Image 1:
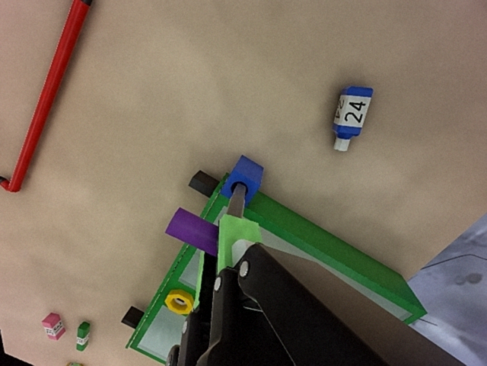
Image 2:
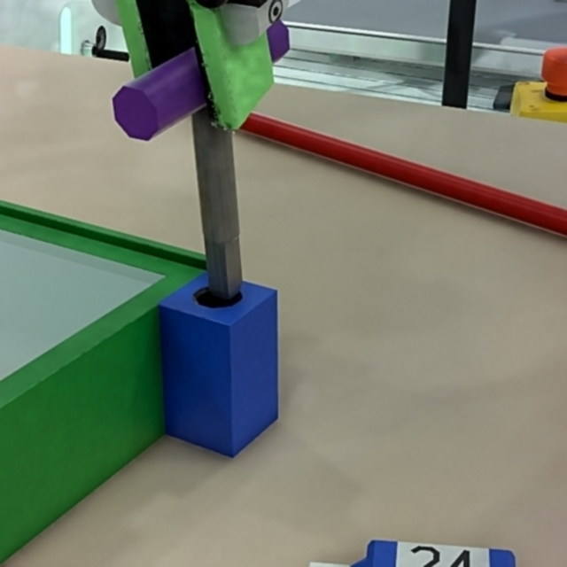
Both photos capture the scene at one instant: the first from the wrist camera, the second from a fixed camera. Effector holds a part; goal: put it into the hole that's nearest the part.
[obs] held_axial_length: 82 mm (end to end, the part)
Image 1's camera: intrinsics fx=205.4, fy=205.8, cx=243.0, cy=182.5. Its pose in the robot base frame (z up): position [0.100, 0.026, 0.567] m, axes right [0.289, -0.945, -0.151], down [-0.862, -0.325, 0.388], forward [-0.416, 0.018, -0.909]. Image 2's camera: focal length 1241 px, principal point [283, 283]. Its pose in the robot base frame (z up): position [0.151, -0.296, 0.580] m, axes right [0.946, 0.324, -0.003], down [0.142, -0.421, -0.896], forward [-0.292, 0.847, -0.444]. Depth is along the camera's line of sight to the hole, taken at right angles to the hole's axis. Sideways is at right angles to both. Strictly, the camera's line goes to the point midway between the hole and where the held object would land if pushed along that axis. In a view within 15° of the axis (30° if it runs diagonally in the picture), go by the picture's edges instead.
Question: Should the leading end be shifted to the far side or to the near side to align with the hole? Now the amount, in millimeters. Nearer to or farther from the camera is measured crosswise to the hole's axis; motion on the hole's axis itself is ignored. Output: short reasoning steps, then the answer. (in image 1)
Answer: Image 1: leading end at [240, 187], hole at [239, 189]
Image 2: leading end at [226, 293], hole at [217, 296]
Let g be the gap along the axis, d the offset away from image 1's camera, and s the offset to the right in image 1
s ≈ 0.0 mm
In image 1 it looks -2.2 mm out along the axis: 0.45 g + 0.89 d = -2.2
In image 2 it looks 0.7 mm out along the axis: 0.89 g + 0.2 d - 0.41 s = 0.7
Solving: g = 1.5 mm, d = -3.2 mm
So: Far side, 3.2 mm
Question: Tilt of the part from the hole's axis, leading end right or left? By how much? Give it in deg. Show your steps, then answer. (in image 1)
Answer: Leading end at [240, 187]
30 mm back along its center line: [236, 205]
If it were straight, that would be at [233, 203]
The difference has a component of 3.1 px right
At about 1.32 px/mm, that's 3.1 / 1.32 = 2.3 mm
Its back end leans asin(2.3 / 30) = 4° that way, so its leading end points left
So: Left, 4°
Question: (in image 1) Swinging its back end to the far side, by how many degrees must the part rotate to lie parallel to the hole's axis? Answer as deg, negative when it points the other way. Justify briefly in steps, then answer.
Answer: If it were straight, the part would be seen about 26° from end-on
It's seen about 28° from end-on
Its back end leans 28 - 26 = 2° to the far side, so its leading end points to the near side
So: -2
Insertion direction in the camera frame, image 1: [0.15, -0.39, 0.91]
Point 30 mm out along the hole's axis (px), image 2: [215, 209]
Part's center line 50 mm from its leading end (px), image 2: [213, 149]
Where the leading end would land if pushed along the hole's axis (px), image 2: [226, 298]
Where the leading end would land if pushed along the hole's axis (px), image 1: [240, 186]
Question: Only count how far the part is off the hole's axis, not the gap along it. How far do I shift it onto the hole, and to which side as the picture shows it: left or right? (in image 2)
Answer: 2.9 mm to the left
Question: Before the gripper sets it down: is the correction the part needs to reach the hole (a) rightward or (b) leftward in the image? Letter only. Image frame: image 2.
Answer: b
